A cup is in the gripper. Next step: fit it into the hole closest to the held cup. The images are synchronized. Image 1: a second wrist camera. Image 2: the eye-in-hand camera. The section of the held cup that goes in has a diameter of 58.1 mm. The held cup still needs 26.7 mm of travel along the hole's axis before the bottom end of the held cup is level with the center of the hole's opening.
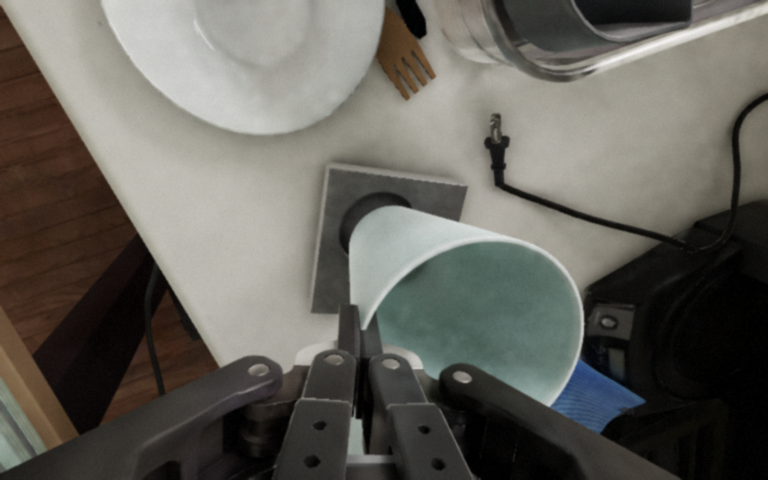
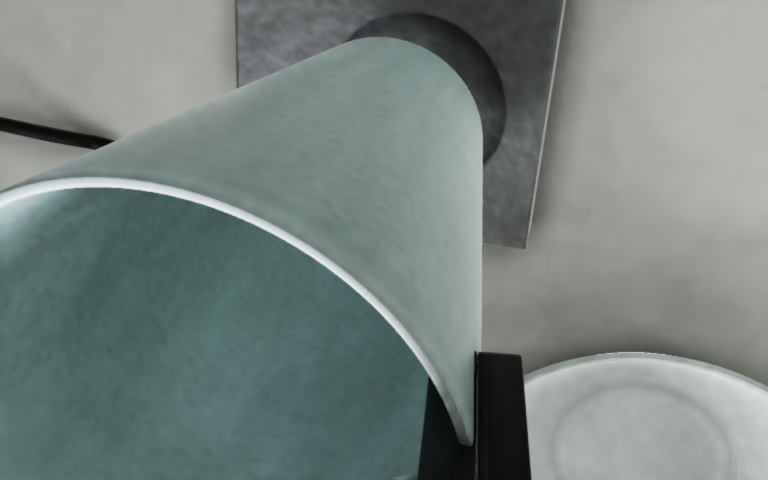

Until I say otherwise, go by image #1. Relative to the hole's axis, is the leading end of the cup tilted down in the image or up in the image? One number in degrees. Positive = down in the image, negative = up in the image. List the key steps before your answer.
Leading end at (390, 246)
50 mm back along its center line: (412, 274)
If it were straight, that would be at (413, 281)
The difference has a component of 6.8 px up in the image
At about 1.63 px/mm, that's 6.8 / 1.63 = 4.2 mm
Its back end leans asin(4.2 / 50) = 5° that way, so its leading end points down in the image
Answer: +5
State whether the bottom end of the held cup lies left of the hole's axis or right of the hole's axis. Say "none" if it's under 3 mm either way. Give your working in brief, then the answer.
Leading end at (390, 246), hole at (380, 232)
Gap along the axis ≈ 26.7 mm
Pushed straight in, it lands at (381, 232)
Its miss has a component of 1.2 px right
Scale that way ≈ 1.36 px/mm
Offset = 1.2 / 1.36 = 0.9 mm
Answer: none
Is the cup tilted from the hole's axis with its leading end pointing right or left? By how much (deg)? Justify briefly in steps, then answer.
Leading end at (390, 246)
50 mm back along its center line: (412, 274)
If it were straight, that would be at (413, 281)
The difference has a component of 0.9 px left
At about 1.76 px/mm, that's 0.9 / 1.76 = 0.5 mm
Its back end leans asin(0.5 / 50) = 1° that way, so its leading end points right
Answer: 1 degree right
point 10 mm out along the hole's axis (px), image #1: (383, 237)
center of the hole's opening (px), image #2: (410, 109)
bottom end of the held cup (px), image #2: (385, 132)
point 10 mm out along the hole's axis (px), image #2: (402, 118)
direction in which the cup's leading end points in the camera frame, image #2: [0.24, -0.48, 0.85]
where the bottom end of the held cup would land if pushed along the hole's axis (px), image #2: (407, 108)
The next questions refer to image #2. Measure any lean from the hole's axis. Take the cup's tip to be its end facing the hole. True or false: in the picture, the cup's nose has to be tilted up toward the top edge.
False
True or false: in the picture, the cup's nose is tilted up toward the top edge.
True
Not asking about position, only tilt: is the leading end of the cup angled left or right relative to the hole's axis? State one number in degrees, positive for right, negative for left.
-1
